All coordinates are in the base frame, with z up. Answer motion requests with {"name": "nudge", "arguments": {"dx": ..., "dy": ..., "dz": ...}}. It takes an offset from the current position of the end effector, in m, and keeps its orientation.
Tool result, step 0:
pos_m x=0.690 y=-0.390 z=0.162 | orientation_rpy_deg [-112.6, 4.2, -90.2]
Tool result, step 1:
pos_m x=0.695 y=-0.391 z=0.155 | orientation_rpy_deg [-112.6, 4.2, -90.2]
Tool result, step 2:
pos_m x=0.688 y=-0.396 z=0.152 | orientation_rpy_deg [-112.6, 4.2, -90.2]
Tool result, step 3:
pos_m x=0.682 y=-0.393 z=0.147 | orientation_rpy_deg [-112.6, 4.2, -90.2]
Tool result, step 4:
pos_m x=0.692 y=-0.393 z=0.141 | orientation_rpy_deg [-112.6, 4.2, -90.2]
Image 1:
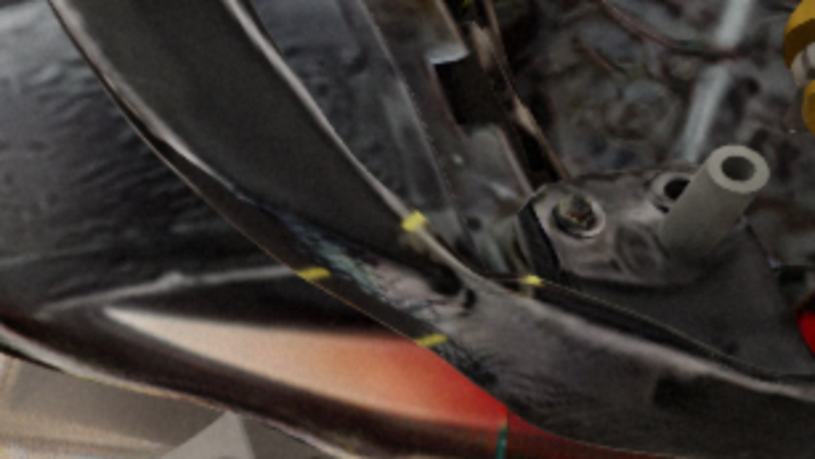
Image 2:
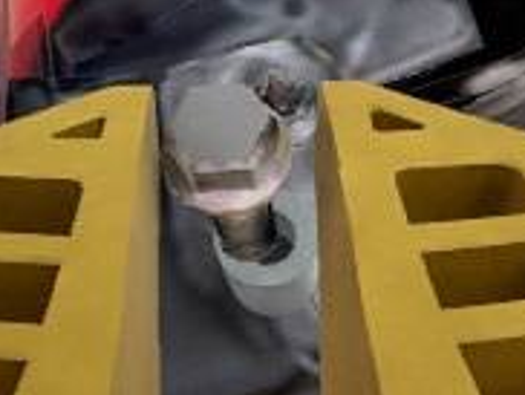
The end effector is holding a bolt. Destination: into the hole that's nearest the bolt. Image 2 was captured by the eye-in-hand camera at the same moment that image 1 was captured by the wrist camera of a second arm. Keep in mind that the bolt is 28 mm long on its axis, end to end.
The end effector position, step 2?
x=0.688 y=-0.396 z=0.152

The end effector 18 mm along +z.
{"name": "nudge", "arguments": {"dx": 0.000, "dy": 0.000, "dz": 0.018}}

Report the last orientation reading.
[-112.6, 4.2, -90.2]

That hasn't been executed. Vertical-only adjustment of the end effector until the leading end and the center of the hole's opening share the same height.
{"name": "nudge", "arguments": {"dx": 0.000, "dy": 0.000, "dz": -0.020}}
